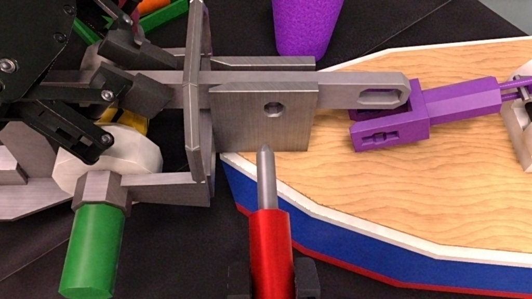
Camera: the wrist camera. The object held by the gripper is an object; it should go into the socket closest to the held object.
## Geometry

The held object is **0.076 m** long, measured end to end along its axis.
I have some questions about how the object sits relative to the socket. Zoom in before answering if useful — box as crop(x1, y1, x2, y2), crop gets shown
crop(190, 70, 340, 220)
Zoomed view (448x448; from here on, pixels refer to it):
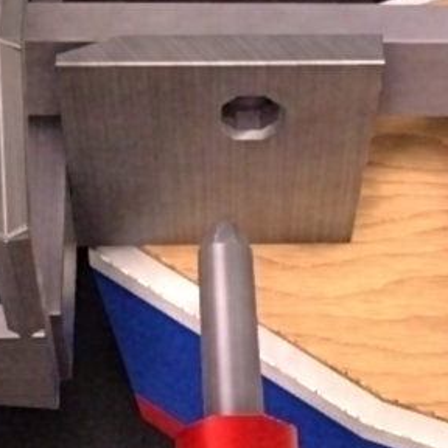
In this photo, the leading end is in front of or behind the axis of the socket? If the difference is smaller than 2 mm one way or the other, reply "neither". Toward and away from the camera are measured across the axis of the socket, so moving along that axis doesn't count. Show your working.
Leading end at (223, 227), socket at (250, 117)
Gap along the axis ≈ 22.7 mm
Pushed straight in, it lands at (219, 106)
Its miss has a component of 12.1 px toward the viewer
Scale that way ≈ 3.9 px/mm
Offset = 12.1 / 3.9 = 3.1 mm
Answer: in front
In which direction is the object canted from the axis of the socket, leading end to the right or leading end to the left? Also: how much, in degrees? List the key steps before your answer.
Leading end at (223, 227)
30 mm back along its center line: (233, 414)
If it were straight, that would be at (228, 411)
The difference has a component of 5.4 px to the right
At about 7.34 px/mm, that's 5.4 / 7.34 = 0.7 mm
Its tail end leans asin(0.7 / 30) = 1° that way, so its leading end points to the left
Answer: left, 1°
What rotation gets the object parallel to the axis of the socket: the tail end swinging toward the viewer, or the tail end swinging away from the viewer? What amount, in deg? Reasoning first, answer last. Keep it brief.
Leading end at (223, 227)
30 mm back along its center line: (233, 414)
If it were straight, that would be at (228, 411)
The difference has a component of 3.8 px away from the viewer
At about 3.15 px/mm, that's 3.8 / 3.15 = 1.2 mm
Its tail end leans asin(1.2 / 30) = 2° that way, so its leading end points toward the viewer
Answer: toward, 2°
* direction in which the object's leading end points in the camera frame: [-0.05, -0.86, 0.51]
